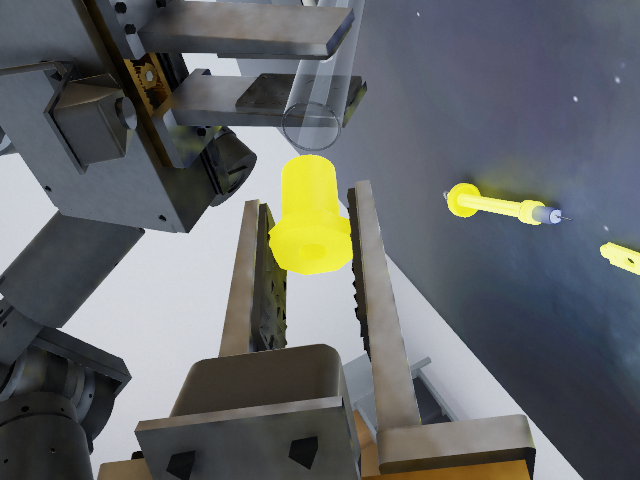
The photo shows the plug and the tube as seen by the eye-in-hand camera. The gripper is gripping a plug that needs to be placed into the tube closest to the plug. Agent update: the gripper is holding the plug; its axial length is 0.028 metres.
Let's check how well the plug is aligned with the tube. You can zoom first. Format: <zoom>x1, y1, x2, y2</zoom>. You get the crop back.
<zoom>190, 100, 410, 320</zoom>
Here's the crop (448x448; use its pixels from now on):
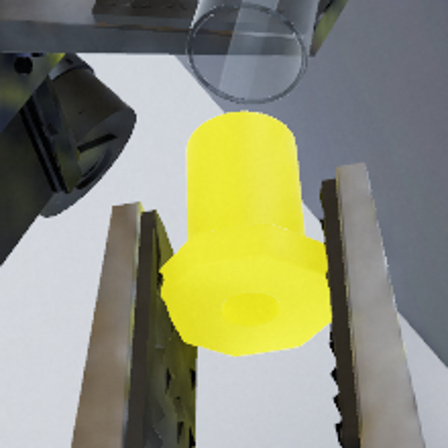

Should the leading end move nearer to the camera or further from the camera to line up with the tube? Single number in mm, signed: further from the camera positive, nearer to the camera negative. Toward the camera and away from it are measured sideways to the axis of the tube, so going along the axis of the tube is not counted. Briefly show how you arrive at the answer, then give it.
Leading end at [240, 147], tube at [246, 56]
Gap along the axis ≈ 17.8 mm
Pushed straight in, it lands at [257, 74]
Its miss has a component of 14.8 px further from the camera
Scale that way ≈ 5.25 px/mm
Offset = 14.8 / 5.25 = 2.8 mm
Answer: -2.8

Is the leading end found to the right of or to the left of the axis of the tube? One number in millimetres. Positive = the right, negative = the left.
2.4

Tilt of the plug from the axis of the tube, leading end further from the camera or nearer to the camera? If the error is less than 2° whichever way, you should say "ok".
nearer

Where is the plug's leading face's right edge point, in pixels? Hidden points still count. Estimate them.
[294, 151]

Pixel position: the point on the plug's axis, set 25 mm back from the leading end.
[249, 288]

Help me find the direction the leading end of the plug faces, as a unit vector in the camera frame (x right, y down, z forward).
[-0.06, -0.82, 0.57]

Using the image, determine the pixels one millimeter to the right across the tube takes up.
6.5

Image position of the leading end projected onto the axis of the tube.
[228, 128]

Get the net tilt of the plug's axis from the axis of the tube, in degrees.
15°
